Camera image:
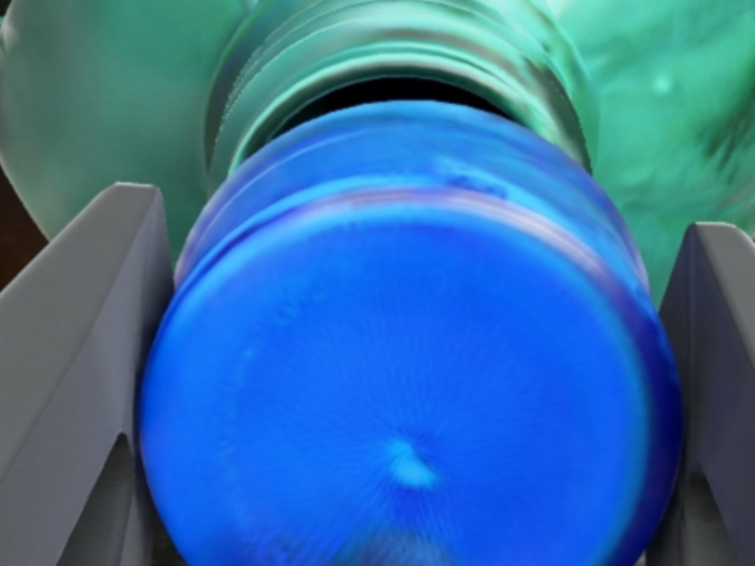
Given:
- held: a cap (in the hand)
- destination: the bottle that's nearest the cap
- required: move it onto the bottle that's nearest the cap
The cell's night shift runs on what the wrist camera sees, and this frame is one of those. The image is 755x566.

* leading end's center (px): (410, 335)
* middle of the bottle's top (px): (400, 235)
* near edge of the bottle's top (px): (398, 56)
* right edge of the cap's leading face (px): (646, 333)
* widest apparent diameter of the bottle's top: 362 px
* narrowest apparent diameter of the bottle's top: 331 px
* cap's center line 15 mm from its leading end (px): (410, 415)
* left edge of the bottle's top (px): (218, 237)
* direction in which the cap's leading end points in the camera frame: [0.00, -0.31, 0.95]
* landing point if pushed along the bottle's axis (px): (409, 301)
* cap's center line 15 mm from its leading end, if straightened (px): (411, 448)
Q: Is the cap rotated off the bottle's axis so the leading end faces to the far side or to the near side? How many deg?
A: 9° to the far side
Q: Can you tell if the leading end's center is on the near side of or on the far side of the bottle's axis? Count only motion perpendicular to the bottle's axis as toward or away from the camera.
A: far side
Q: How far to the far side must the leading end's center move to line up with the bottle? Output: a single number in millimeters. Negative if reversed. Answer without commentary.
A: -5.6
